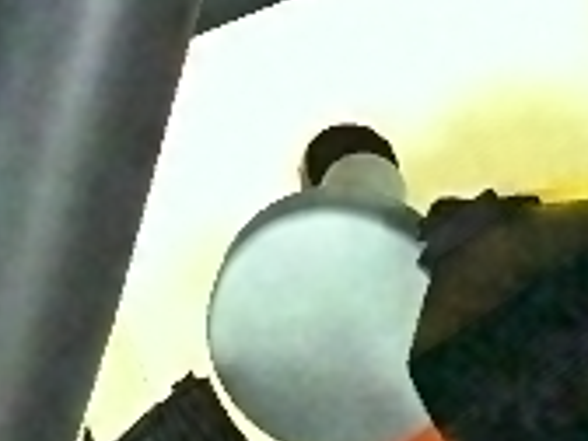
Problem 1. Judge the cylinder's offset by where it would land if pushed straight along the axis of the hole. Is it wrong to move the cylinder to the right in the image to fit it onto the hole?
Yes
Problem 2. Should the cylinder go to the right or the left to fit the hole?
It should go to the left.
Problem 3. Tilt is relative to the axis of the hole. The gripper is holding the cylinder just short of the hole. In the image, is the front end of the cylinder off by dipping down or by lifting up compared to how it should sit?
up
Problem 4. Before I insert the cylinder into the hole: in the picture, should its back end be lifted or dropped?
Lifted
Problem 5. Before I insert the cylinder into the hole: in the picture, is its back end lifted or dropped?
Dropped
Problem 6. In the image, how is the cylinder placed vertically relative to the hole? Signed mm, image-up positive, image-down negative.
-3 mm
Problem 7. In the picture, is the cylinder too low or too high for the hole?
It's too low in the picture.
